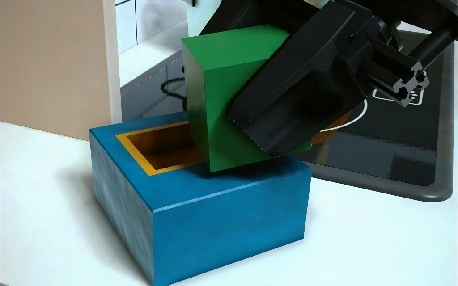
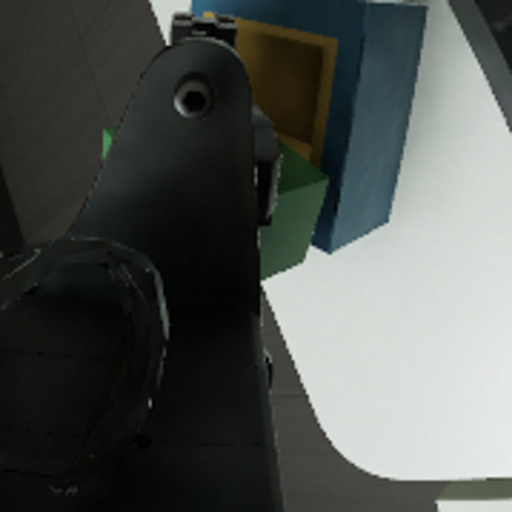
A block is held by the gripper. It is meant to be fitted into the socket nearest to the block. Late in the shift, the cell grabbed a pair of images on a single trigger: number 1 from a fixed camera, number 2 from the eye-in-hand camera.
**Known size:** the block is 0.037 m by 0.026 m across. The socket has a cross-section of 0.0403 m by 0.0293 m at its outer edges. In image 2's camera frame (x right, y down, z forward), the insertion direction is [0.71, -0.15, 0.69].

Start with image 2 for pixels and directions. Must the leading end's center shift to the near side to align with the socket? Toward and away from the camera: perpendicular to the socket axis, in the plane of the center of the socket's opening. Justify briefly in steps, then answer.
Image 2: leading end at [267, 182], socket at [257, 86]
Image 1: leading end at [248, 141], socket at [189, 141]
Let g be the gap along the axis, d the offset away from image 2's camera, and s the offset downward in image 2
s ≈ 24.9 mm
In image 2 it looks 0.6 mm out along the axis: 0.69 g + 0.72 d - 0.09 s = 0.6
In image 1 it looks 0.2 mm out along the axis: 0.89 g - 0.36 d - 0.28 s = 0.2
Solving: g = 7.0 mm, d = -2.7 mm
Answer: no
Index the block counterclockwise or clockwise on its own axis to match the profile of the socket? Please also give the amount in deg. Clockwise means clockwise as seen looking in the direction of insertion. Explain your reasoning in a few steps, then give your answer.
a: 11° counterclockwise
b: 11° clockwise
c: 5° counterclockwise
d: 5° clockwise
Across its leading end, its midline runs from [258, 221] to [278, 138]
Matched to the socket, that would run from [264, 226] to [271, 134]
So it's rolled about 11° clockwise
Answer: a
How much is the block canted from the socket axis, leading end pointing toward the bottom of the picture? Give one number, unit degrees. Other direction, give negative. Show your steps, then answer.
Leading end at [267, 182]
10 mm back along its center line: [236, 191]
If it were straight, that would be at [240, 190]
The difference has a component of 0.1 px toward the bottom of the picture
At about 4.08 px/mm, that's 0.1 / 4.08 = 0.0 mm
Its tail end leans asin(0.0 / 10) = 0° that way
Answer: 0
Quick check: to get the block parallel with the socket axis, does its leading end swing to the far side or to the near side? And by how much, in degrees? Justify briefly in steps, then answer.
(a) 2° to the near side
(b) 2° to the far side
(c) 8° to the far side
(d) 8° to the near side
If it were straight, the block would be seen about 44° from end-on
It's seen about 52° from end-on
Its tail end leans 52 - 44 = 8° to the far side, so its leading end points to the near side
Answer: c
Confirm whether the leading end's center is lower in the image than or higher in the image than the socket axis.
lower
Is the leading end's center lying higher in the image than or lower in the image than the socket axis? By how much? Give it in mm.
24.9 mm lower
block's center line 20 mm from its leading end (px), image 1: [247, 92]
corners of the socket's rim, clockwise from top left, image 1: [125, 136], [217, 117], [253, 146], [155, 170]
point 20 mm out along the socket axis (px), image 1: [189, 93]
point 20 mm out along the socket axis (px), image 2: [201, 94]
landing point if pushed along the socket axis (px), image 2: [285, 176]
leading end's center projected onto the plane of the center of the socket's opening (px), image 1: [247, 158]
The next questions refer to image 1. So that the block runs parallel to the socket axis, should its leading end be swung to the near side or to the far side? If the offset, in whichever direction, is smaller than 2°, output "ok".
near side
